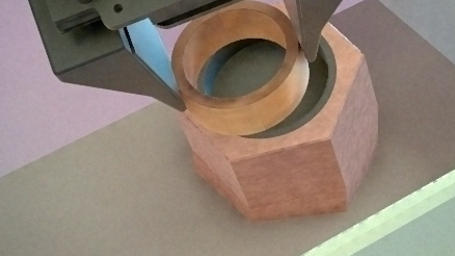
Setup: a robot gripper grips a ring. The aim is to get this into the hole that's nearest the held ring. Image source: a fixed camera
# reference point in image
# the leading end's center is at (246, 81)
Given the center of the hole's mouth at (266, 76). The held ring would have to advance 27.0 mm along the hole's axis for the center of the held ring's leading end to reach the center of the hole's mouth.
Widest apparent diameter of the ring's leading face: 129 px
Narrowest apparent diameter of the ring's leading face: 104 px
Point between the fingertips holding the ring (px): (238, 70)
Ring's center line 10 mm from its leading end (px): (238, 63)
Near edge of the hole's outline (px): (285, 126)
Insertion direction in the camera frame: [0.17, 0.51, 0.84]
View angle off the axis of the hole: 34°
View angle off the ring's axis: 37°
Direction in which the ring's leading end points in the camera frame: [0.21, 0.53, 0.82]
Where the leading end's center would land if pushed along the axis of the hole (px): (262, 124)

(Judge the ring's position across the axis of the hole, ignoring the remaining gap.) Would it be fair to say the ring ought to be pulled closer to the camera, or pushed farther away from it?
pushed

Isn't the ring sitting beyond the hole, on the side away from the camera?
No

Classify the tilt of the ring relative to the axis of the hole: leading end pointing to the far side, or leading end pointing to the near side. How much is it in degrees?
2° to the near side

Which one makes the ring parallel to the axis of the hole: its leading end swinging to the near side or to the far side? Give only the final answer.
Far side

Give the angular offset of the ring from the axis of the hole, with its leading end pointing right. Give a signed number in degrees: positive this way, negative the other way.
1

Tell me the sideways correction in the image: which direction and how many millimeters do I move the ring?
Right, 7 mm
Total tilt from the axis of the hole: 3°
